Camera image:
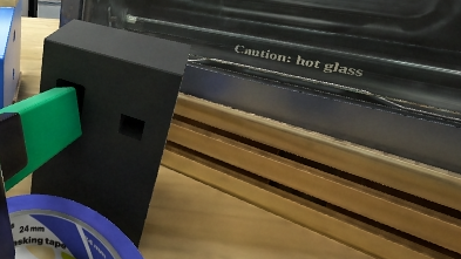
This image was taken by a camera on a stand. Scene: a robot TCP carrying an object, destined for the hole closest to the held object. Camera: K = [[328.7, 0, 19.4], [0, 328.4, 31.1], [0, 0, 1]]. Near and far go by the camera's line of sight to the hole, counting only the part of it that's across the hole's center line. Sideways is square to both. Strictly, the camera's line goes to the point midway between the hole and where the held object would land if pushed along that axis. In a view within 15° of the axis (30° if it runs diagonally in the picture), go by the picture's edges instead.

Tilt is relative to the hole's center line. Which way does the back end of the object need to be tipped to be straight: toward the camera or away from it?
The back end needs to be tipped away from the camera.

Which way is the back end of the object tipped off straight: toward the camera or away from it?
The back end is tipped toward the camera.

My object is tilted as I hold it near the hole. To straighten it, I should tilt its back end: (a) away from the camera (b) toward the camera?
a

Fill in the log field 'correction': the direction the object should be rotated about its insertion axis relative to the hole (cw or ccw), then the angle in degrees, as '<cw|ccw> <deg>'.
cw 21.3

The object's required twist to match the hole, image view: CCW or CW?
CW

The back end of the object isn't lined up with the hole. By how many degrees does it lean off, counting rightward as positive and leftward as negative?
-10.3°

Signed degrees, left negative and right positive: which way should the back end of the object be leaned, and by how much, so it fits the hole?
+10.3°

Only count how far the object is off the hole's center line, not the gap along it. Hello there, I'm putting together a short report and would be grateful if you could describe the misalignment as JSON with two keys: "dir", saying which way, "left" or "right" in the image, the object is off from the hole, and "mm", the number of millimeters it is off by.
{"dir": "right", "mm": 2.0}

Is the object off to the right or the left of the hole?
It's off to the right.
